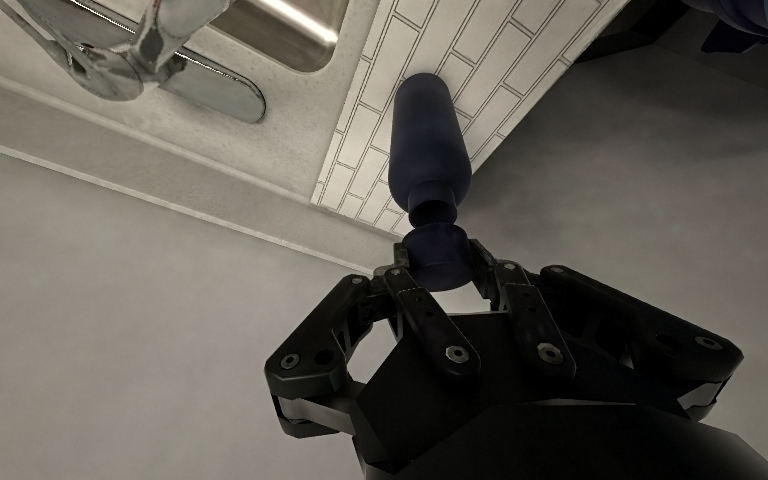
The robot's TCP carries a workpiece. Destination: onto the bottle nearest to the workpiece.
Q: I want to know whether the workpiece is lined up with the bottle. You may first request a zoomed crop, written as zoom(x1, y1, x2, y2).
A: zoom(350, 140, 530, 320)
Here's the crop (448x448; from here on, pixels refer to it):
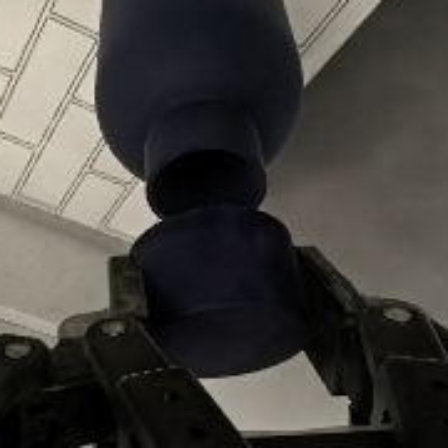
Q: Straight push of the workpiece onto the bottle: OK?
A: No. Tilt the workpiece's rear end 3 degrees to the left and 10 degrees toward the viewer, pivoting on its leading end. Move the workpiece 0.9 mm to the right and 8.2 mm away from the viewer. Then push it straight on.
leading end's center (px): (207, 251)
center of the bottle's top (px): (205, 191)
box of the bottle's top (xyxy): [145, 143, 266, 231]
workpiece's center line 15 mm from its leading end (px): (216, 302)
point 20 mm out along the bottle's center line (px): (210, 239)
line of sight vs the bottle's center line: 44 degrees
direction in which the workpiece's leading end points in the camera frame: [-0.04, -0.84, 0.54]
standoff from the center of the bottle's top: 31.7 mm
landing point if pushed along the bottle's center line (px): (200, 171)
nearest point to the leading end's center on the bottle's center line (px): (213, 271)
